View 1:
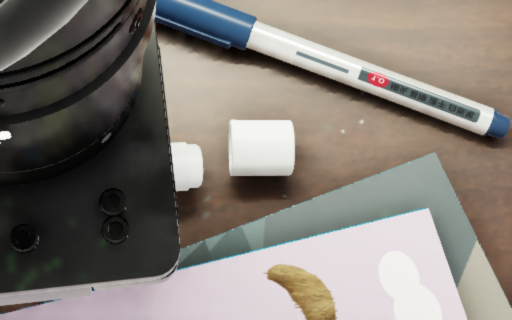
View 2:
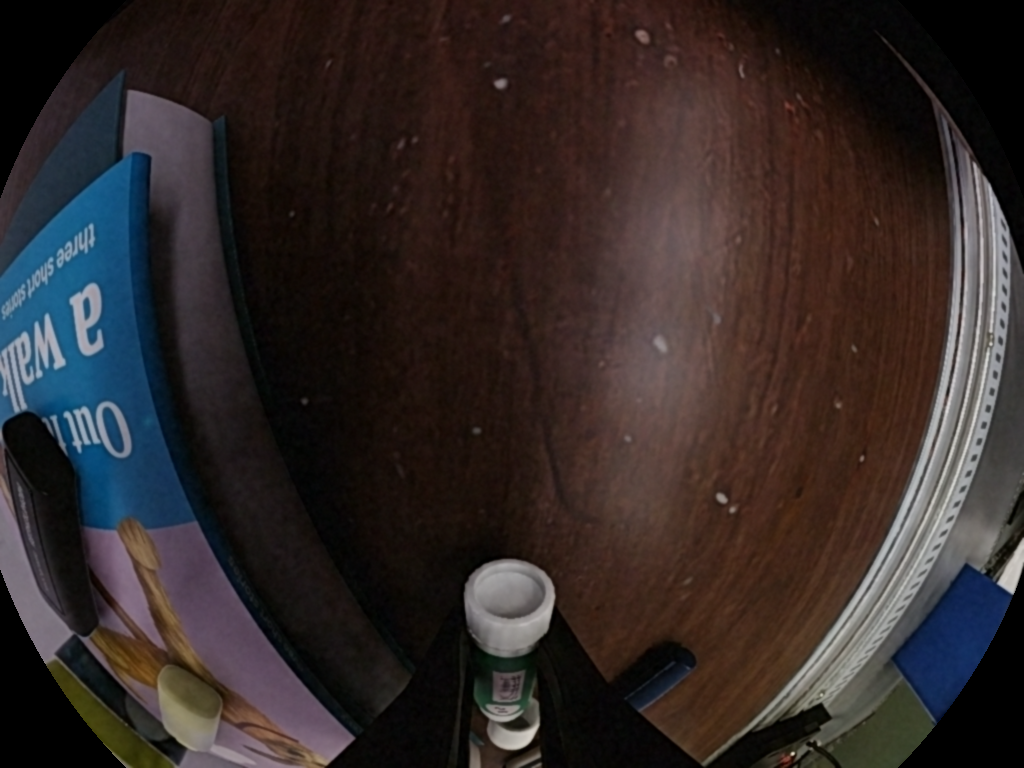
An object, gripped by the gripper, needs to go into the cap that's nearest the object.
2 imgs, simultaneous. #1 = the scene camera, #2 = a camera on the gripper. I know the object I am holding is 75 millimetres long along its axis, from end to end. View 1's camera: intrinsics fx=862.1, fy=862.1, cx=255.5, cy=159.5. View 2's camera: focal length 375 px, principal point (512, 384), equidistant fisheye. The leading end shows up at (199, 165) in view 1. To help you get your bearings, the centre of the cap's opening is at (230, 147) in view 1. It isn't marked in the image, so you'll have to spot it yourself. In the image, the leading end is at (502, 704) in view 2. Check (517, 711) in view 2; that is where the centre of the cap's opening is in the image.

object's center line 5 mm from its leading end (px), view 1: (184, 166)
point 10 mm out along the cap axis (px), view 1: (201, 148)
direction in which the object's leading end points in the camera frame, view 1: [0.97, -0.05, 0.25]
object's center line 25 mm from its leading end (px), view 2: (503, 679)
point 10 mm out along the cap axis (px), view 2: (521, 700)
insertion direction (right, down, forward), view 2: [-0.13, 0.97, 0.23]
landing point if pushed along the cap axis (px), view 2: (498, 716)
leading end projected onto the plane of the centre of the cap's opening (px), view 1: (231, 165)
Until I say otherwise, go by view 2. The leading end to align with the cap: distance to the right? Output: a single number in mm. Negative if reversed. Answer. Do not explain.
6.1
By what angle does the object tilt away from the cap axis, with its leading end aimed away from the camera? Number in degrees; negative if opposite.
10
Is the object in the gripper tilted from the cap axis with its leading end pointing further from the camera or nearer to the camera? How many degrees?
further, 10°
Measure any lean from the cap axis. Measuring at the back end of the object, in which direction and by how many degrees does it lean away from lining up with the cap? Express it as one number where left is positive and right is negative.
+3°
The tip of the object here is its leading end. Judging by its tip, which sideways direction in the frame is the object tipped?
Right
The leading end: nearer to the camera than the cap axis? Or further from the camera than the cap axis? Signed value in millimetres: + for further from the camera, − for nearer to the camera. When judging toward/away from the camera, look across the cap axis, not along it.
-4.2
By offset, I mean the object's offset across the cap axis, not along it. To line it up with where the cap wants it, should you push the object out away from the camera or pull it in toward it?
Push out
